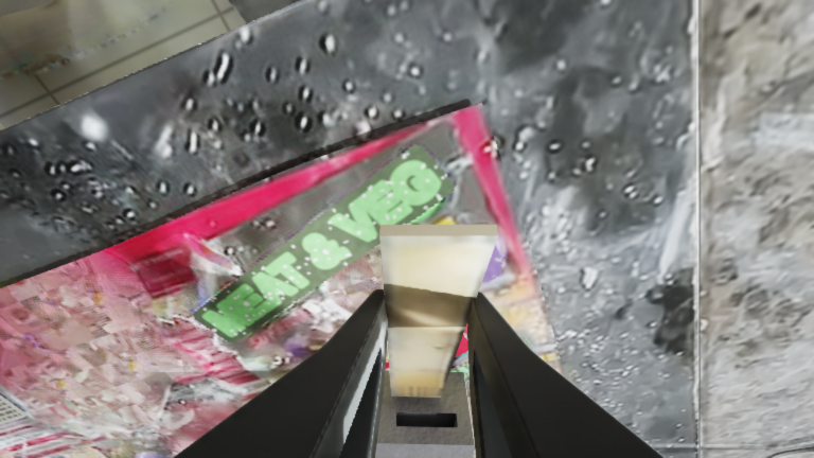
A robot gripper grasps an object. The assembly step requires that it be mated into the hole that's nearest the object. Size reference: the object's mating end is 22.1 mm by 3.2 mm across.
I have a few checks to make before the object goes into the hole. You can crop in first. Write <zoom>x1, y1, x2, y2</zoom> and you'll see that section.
<zoom>240, 158, 540, 458</zoom>
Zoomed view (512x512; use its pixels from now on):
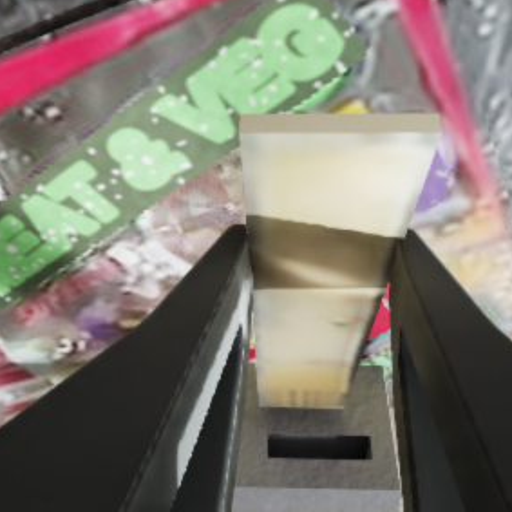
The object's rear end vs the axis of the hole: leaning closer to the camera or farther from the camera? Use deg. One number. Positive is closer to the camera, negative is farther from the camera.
25
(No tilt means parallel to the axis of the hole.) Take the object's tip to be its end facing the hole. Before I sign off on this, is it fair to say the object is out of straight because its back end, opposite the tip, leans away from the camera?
No
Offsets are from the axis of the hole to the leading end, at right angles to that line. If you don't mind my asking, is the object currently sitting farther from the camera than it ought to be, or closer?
farther
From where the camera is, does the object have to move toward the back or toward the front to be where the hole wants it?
front
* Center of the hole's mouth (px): (319, 446)
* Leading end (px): (301, 402)
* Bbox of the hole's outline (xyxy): [267, 433, 372, 460]
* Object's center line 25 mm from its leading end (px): (304, 376)
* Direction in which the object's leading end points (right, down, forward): [-0.01, 0.56, 0.83]
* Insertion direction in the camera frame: [-0.04, 0.85, 0.52]
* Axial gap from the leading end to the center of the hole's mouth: 1.7 mm
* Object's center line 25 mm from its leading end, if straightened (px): (306, 334)
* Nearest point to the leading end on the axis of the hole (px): (320, 442)
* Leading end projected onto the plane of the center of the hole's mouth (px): (301, 406)
